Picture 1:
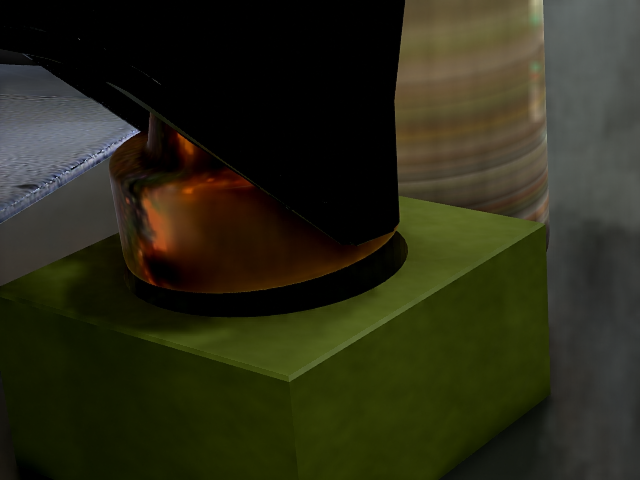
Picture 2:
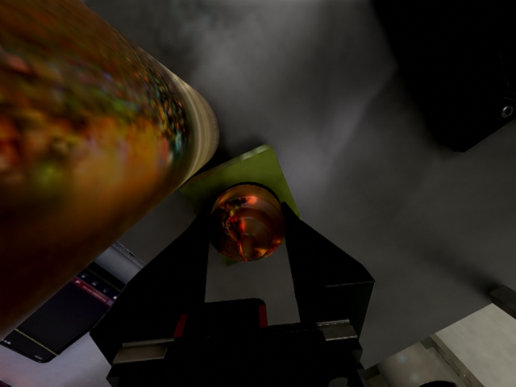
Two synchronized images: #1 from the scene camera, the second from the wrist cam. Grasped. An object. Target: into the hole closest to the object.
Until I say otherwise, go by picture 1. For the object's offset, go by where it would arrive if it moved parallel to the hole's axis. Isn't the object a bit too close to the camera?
No

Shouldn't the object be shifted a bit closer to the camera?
Yes

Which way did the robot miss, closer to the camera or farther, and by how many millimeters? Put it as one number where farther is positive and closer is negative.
+1.2 mm

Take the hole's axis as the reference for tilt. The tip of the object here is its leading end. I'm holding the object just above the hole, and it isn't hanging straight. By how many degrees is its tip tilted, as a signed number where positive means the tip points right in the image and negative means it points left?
3.4°

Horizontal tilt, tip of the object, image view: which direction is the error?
Right
